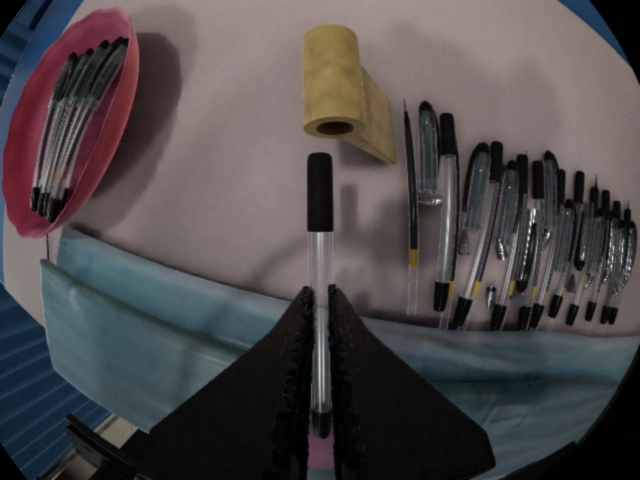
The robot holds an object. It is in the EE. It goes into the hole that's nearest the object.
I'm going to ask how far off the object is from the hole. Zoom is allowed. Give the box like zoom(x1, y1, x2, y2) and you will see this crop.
zoom(240, 100, 400, 260)
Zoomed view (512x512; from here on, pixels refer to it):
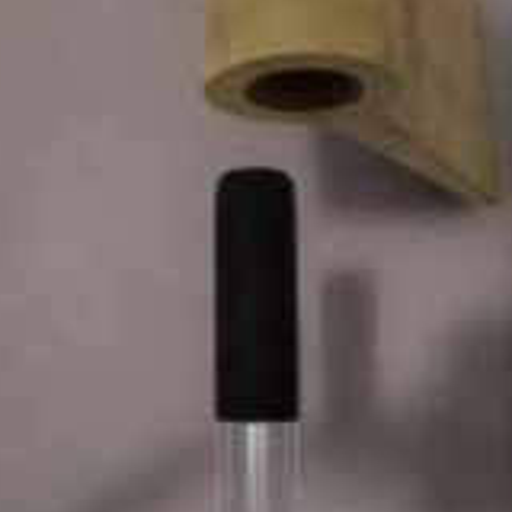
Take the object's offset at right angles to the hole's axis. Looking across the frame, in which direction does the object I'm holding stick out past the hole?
To the left.
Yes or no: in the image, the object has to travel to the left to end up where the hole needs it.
No
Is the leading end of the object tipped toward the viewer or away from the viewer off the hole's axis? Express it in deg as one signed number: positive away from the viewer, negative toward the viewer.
0
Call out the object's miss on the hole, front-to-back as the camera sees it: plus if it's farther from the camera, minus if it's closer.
+2.3 mm
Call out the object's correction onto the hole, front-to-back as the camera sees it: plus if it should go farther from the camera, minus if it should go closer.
-2.3 mm
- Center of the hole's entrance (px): [303, 91]
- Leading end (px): [255, 176]
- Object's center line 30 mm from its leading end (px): [257, 434]
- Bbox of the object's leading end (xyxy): [215, 165, 294, 185]
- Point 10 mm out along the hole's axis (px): [307, 172]
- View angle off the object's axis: 75 degrees
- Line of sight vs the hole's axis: 69 degrees
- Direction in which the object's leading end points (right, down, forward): [-0.01, -1.00, -0.06]
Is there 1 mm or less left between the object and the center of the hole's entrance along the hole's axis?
No
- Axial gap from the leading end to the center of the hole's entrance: 9.5 mm
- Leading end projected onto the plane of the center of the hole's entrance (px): [252, 100]
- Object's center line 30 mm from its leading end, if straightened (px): [263, 434]
